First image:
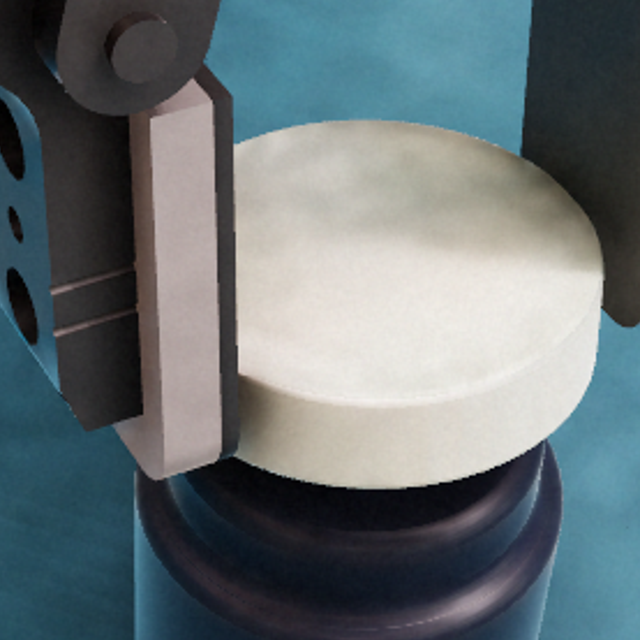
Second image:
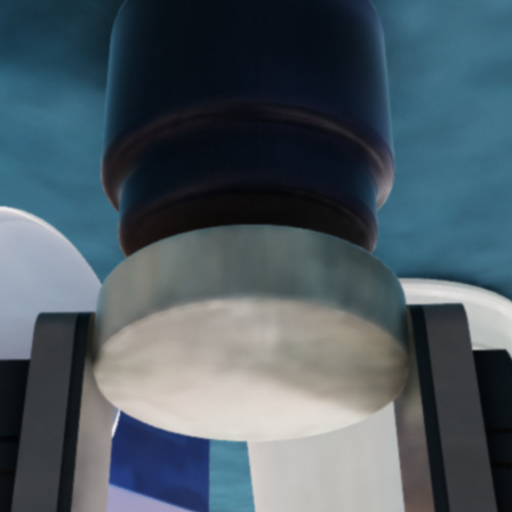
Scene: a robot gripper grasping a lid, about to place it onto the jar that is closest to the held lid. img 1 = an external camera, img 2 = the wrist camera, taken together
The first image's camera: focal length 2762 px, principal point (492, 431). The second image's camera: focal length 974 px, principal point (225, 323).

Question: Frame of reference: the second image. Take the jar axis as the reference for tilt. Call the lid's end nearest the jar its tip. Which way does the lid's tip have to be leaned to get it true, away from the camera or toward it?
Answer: Toward
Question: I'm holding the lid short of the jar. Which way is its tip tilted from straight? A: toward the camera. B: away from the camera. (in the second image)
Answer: B
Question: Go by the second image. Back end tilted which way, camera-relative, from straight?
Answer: Toward the camera.
